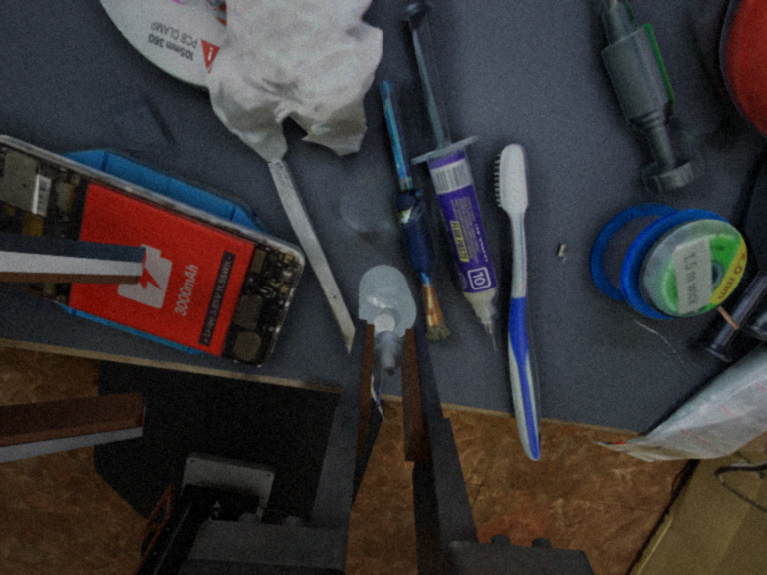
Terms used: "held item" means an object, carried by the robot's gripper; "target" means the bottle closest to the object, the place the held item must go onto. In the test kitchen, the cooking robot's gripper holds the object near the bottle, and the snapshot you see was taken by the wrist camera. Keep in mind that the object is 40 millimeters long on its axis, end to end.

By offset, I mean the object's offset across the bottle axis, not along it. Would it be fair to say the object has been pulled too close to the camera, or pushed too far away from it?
pushed
